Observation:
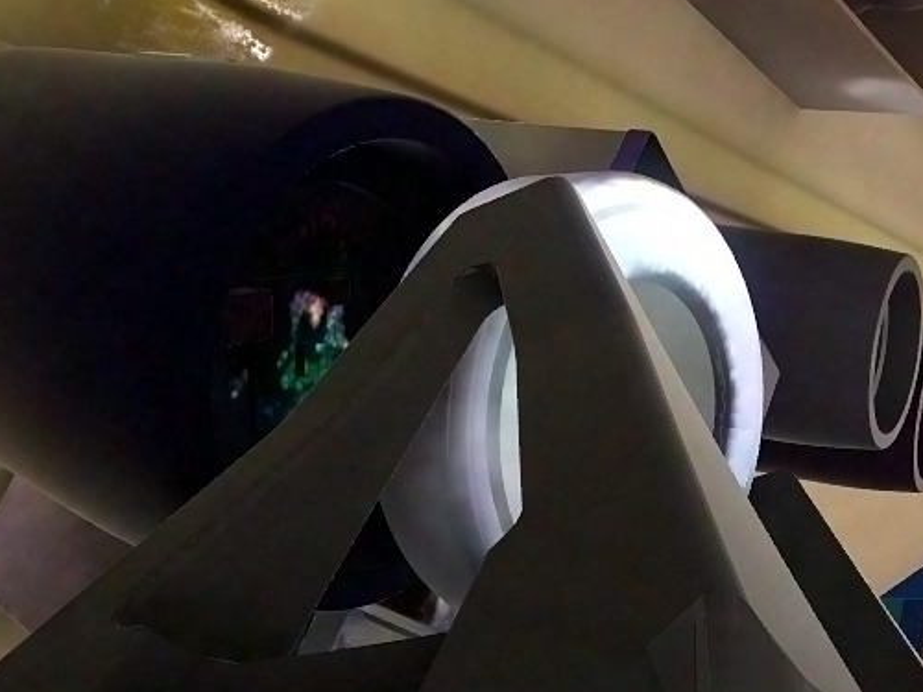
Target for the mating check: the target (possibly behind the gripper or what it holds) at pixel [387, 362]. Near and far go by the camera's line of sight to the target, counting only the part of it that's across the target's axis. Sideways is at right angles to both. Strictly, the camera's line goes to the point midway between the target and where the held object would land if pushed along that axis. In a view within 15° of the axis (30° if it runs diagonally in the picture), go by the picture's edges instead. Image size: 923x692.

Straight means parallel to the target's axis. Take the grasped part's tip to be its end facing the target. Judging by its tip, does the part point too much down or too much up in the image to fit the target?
down
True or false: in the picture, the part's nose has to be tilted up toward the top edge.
True
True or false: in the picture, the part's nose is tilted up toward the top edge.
False
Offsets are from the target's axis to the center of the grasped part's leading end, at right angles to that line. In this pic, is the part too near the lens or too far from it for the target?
Too far
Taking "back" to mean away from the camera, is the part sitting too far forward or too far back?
too far back
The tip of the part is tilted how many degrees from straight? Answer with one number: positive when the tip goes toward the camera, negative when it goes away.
-11°
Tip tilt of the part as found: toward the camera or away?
As found, the tip is tilted 11° away from the camera.
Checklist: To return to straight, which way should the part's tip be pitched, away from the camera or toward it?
The tip should be pitched 11° toward the camera.
